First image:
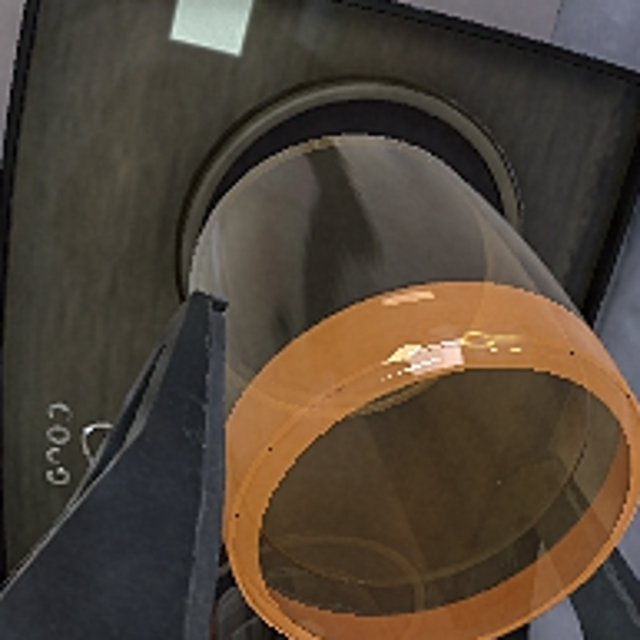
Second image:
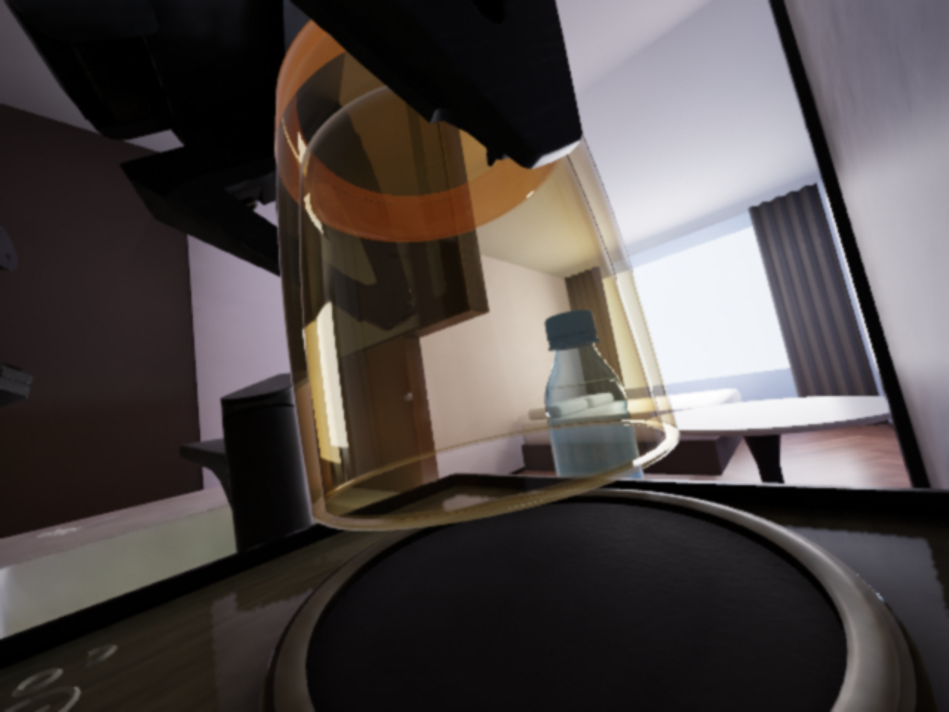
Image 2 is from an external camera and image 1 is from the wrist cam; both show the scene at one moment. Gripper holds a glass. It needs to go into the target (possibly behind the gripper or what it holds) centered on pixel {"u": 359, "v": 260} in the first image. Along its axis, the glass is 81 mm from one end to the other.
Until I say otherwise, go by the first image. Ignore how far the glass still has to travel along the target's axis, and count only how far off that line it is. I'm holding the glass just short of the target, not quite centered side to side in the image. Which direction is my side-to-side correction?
Rightward.
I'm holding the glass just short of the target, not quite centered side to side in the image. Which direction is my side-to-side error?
Leftward.
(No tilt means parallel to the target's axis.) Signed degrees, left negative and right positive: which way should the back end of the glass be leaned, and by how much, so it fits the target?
+2.9°
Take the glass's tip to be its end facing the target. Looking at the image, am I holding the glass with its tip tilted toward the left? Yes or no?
No
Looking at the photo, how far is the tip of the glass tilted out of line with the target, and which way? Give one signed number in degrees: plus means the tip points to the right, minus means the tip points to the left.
2.9°
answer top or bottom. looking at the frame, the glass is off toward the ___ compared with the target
top
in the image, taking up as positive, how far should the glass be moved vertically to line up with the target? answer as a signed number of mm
-2.1 mm
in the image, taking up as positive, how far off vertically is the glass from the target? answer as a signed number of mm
+2.1 mm
